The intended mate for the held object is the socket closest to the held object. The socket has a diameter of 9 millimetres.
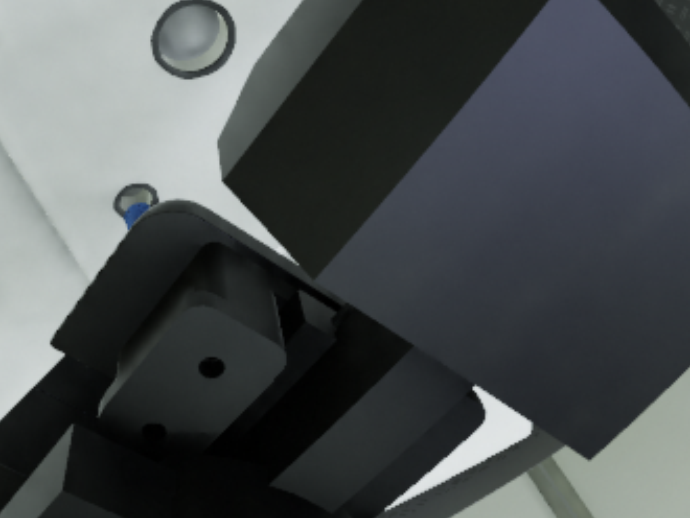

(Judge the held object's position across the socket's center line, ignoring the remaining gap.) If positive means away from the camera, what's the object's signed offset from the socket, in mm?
-5.7 mm
